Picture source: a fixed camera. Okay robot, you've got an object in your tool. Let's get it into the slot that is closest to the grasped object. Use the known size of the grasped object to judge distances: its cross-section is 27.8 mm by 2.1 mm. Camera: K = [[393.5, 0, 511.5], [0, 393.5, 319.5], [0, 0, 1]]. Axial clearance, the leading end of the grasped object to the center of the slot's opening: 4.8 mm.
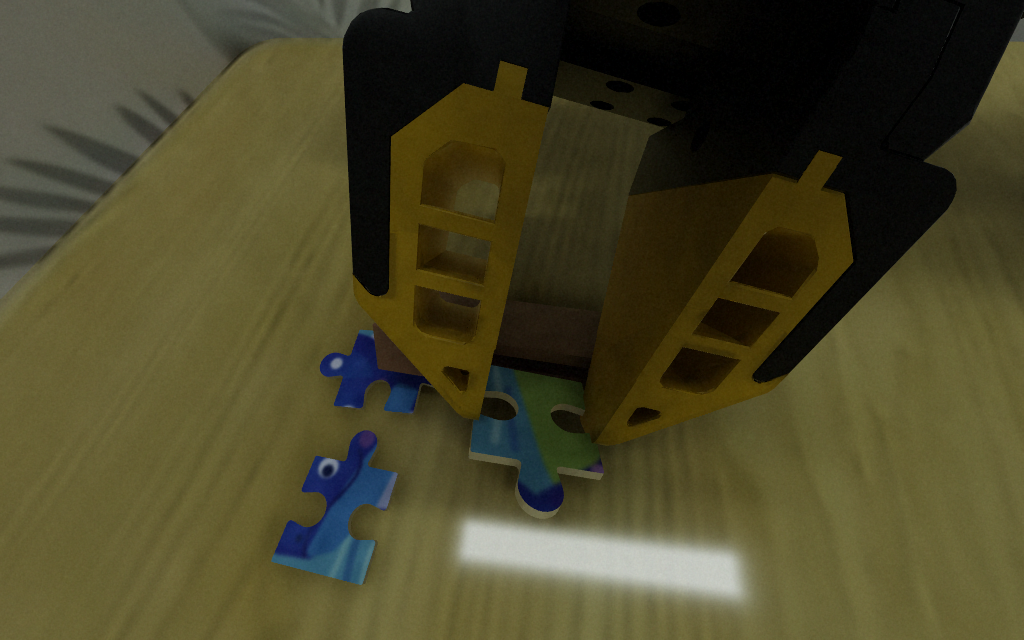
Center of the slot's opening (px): (534, 366)
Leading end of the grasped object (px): (530, 375)
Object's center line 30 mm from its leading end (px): (537, 469)
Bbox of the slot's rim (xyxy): [483, 352, 589, 379]
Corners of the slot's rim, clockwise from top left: (483, 352), (589, 368), (588, 379), (483, 363)
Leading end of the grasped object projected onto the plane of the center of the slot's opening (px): (533, 366)

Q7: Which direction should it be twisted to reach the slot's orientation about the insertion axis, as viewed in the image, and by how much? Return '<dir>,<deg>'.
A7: counterclockwise,11.2

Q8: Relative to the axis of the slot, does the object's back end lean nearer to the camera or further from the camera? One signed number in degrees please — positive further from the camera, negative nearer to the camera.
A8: 1.3

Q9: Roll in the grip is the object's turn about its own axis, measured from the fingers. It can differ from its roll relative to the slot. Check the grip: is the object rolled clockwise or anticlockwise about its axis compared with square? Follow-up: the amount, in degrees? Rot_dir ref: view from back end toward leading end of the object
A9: Anticlockwise, 0.2 degrees

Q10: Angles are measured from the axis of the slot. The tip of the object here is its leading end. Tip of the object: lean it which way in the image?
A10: Right

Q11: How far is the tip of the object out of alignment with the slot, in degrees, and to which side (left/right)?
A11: 12.3 degrees, left
